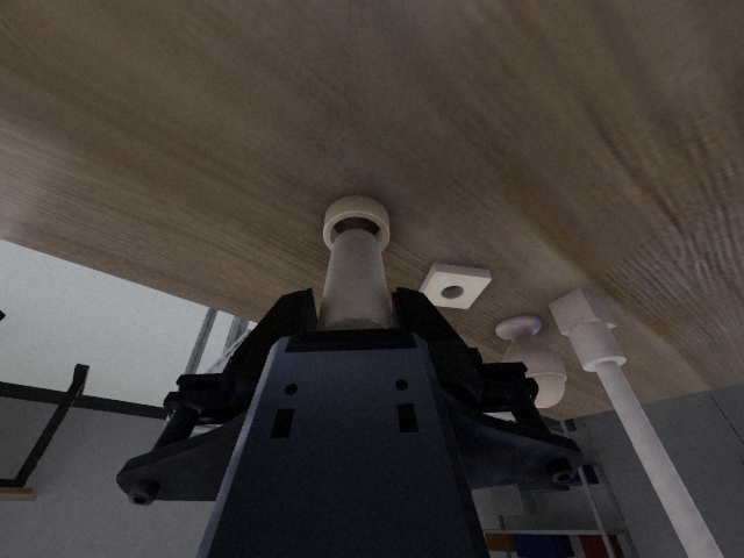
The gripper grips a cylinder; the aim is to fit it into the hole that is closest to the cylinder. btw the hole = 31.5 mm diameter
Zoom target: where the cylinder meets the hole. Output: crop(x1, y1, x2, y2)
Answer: crop(220, 130, 520, 430)
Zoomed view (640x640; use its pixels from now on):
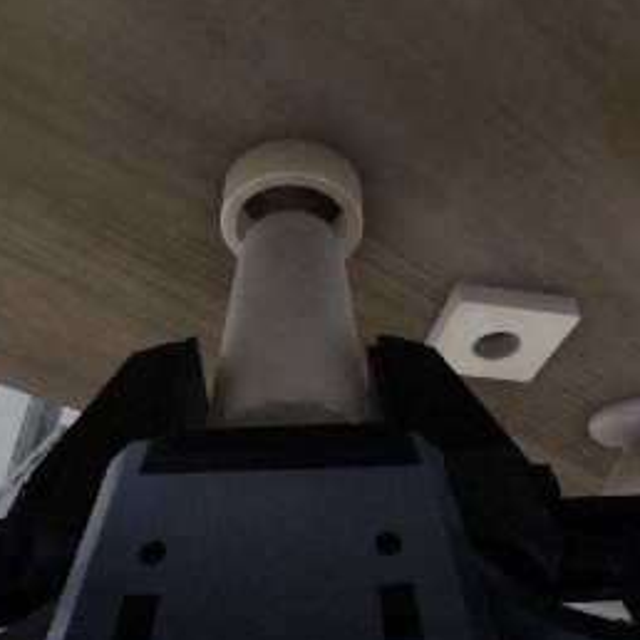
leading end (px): (291, 259)
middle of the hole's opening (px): (292, 230)
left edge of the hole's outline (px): (234, 228)
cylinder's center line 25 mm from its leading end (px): (291, 297)
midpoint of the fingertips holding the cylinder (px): (289, 384)
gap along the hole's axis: 9.0 mm
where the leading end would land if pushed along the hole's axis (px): (292, 236)
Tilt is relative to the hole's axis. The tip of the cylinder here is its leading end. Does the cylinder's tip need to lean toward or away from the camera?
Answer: It needs to lean toward the camera.
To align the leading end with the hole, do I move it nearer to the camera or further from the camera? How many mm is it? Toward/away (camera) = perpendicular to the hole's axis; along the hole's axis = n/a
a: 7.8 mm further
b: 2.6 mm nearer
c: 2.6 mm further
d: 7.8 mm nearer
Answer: b
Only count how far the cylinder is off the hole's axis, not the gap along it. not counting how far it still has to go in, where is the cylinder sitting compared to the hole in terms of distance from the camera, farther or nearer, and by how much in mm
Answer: farther, 2.6 mm
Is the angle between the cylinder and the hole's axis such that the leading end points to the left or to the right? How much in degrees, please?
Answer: 1° left
